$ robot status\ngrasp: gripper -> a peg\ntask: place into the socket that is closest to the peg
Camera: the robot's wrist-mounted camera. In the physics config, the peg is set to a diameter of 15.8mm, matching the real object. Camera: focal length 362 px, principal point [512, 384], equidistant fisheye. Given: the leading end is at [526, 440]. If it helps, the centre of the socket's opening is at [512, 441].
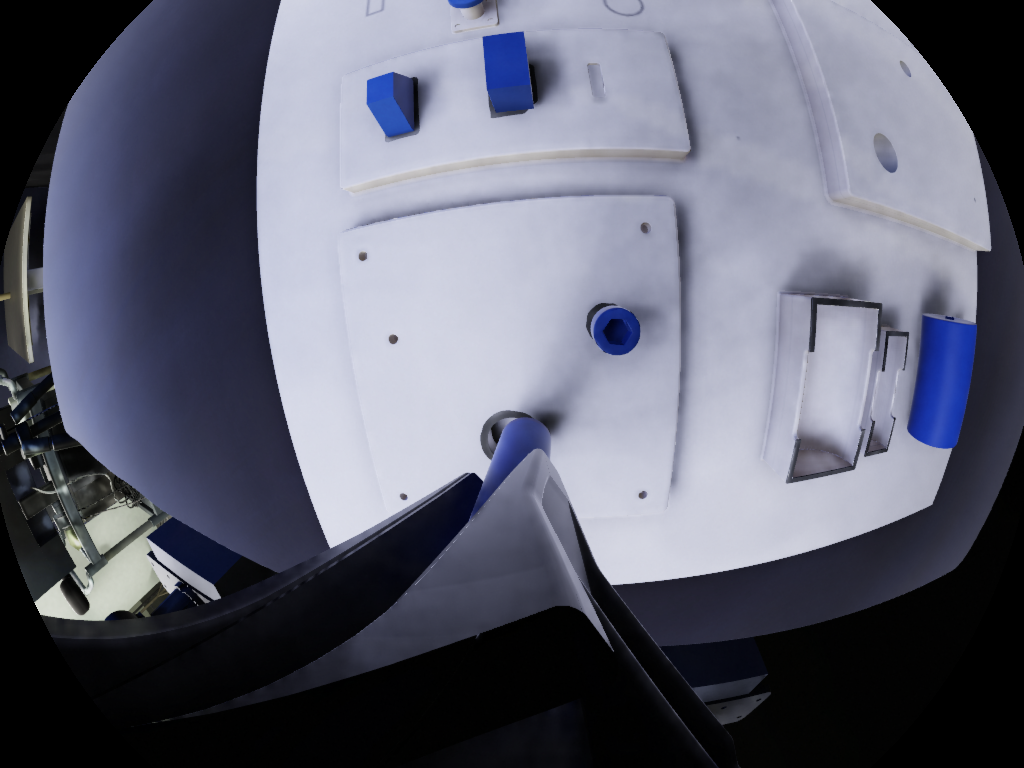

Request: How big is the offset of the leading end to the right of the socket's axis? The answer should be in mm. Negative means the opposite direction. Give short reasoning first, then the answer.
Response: Leading end at [526, 440], socket at [512, 441]
Gap along the axis ≈ 6.5 mm
Pushed straight in, it lands at [527, 431]
Its miss has a component of 12.5 px to the right
Scale that way ≈ 3.02 px/mm
Offset = 12.5 / 3.02 = 4.1 mm
Answer: 4.1
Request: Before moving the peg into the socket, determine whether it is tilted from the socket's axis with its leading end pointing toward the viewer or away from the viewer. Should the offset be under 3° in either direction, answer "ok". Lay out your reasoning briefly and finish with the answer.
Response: Leading end at [526, 440]
10 mm back along its center line: [522, 454]
If it were straight, that would be at [523, 454]
The difference has a component of 0.2 px away from the viewer
At about 3.06 px/mm, that's 0.2 / 3.06 = 0.1 mm
Its tail end leans asin(0.1 / 10) = 1° that way, so its leading end points toward the viewer
Answer: ok
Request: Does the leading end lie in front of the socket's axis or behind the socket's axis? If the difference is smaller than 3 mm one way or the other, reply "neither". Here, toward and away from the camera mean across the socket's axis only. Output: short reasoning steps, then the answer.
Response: Leading end at [526, 440], socket at [512, 441]
Gap along the axis ≈ 6.5 mm
Pushed straight in, it lands at [527, 431]
Its miss has a component of 12.7 px toward the viewer
Scale that way ≈ 2.72 px/mm
Offset = 12.7 / 2.72 = 4.7 mm
Answer: in front
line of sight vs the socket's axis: 26°
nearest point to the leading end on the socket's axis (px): [510, 450]
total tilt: 1°
